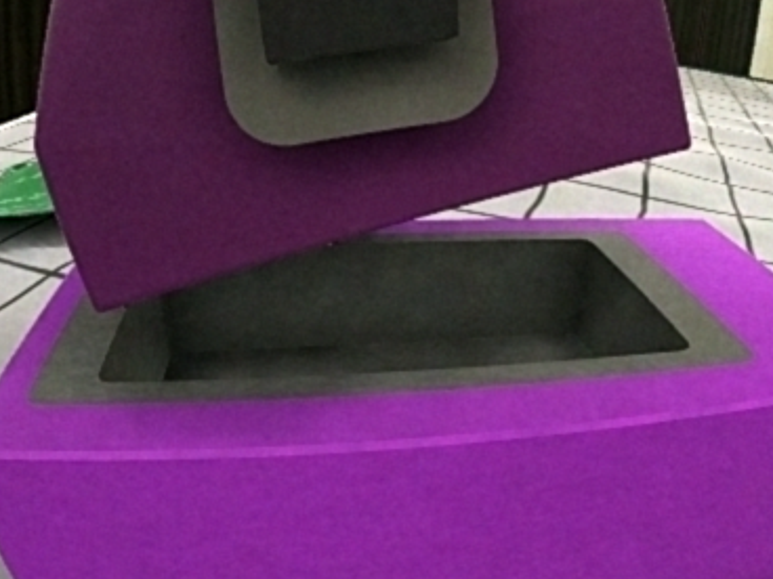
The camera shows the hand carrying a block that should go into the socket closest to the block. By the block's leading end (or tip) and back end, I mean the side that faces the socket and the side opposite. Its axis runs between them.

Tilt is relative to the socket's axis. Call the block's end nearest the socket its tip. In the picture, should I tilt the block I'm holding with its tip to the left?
Yes

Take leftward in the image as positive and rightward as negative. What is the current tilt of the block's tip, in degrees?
-16°

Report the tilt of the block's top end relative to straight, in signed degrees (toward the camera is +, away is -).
-10°

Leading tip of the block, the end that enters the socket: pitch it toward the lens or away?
Away

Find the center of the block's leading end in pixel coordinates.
(385, 201)

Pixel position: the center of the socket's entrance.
(391, 295)

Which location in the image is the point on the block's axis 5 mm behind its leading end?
(374, 158)

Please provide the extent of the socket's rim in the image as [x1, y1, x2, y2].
[91, 238, 696, 383]

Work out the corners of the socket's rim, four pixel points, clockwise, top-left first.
(156, 249), (592, 238), (696, 349), (91, 383)

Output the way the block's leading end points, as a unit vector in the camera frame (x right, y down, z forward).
[0.21, 0.92, 0.32]

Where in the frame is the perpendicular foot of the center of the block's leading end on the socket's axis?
(393, 201)

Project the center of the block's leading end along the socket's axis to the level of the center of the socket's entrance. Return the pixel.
(383, 294)
